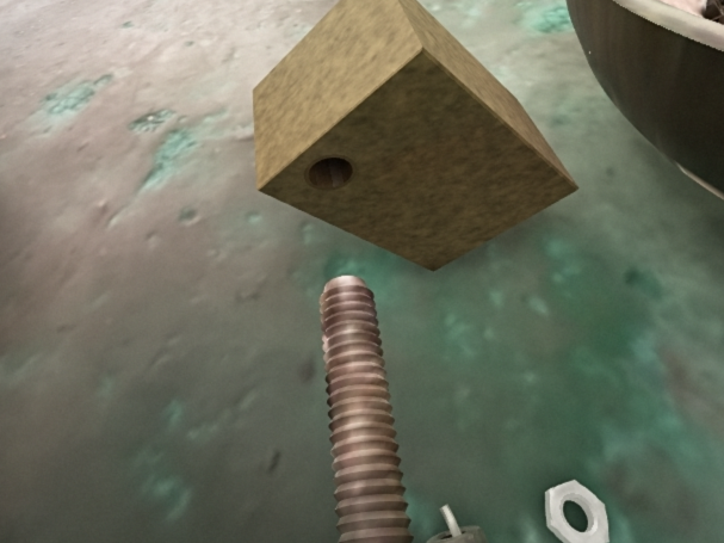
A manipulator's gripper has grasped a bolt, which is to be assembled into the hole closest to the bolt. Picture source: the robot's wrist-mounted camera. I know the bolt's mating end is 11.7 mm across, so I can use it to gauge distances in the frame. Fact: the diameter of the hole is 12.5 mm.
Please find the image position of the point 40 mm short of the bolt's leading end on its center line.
[373, 525]
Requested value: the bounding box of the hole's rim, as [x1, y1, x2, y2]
[308, 157, 352, 187]
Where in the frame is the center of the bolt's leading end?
[345, 286]
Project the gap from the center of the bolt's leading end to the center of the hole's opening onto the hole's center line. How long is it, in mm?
36 mm
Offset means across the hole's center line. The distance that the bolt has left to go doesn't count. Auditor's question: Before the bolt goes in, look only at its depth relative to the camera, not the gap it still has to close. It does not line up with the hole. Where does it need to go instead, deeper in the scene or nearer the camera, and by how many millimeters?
Deeper in the scene, 4 mm
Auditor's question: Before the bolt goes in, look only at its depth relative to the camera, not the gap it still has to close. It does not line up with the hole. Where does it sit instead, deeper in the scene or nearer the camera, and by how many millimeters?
Nearer the camera, 4 mm
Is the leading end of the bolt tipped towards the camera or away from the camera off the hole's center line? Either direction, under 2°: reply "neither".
neither
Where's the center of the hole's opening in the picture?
[330, 173]
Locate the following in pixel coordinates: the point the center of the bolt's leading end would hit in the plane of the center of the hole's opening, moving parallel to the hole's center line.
[322, 165]
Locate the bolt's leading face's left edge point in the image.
[322, 289]
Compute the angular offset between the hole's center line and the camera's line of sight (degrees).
49°
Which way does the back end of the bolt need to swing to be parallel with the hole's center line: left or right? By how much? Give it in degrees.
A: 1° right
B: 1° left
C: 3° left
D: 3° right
D
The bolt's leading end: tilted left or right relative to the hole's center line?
Right
